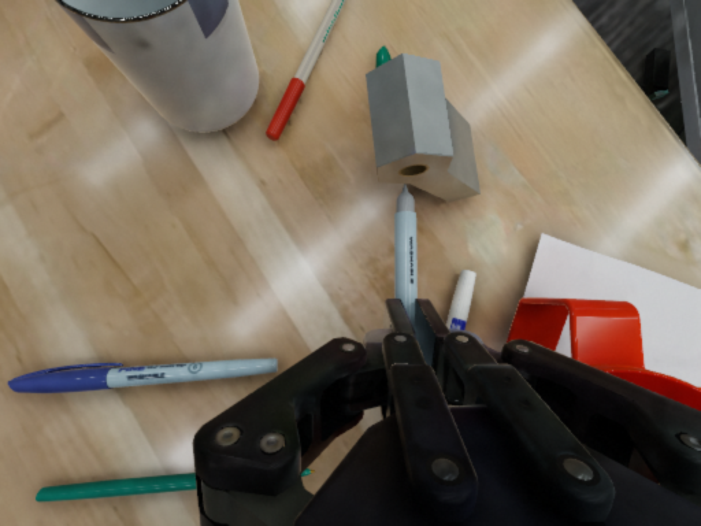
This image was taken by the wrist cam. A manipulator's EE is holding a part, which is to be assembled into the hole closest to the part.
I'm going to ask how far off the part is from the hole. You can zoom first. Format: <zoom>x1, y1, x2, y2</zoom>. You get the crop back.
<zoom>360, 130, 500, 270</zoom>
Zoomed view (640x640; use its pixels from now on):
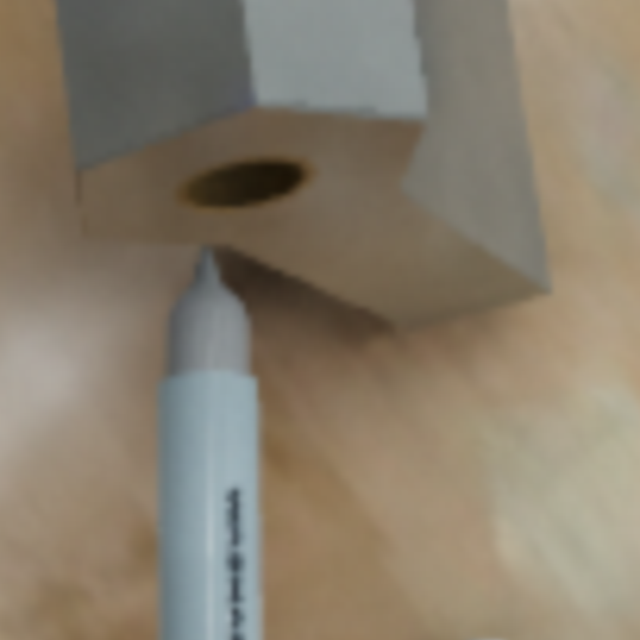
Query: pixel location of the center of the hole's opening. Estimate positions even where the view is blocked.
(244, 184)
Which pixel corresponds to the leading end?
(205, 248)
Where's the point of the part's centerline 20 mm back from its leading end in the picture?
(206, 433)
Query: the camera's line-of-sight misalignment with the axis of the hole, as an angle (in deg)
70
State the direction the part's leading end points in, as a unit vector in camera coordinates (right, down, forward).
[0.01, -0.99, 0.12]
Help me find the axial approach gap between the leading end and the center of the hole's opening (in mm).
4.0
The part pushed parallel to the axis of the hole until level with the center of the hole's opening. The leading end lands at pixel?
(201, 212)
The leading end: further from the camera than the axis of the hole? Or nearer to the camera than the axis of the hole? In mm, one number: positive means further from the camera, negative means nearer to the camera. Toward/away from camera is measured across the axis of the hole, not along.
6.0
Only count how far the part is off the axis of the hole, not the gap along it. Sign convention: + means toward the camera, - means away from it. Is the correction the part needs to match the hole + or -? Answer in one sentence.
The correction is +.
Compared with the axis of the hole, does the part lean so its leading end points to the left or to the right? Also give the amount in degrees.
7 deg right
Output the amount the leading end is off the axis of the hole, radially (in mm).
7.7
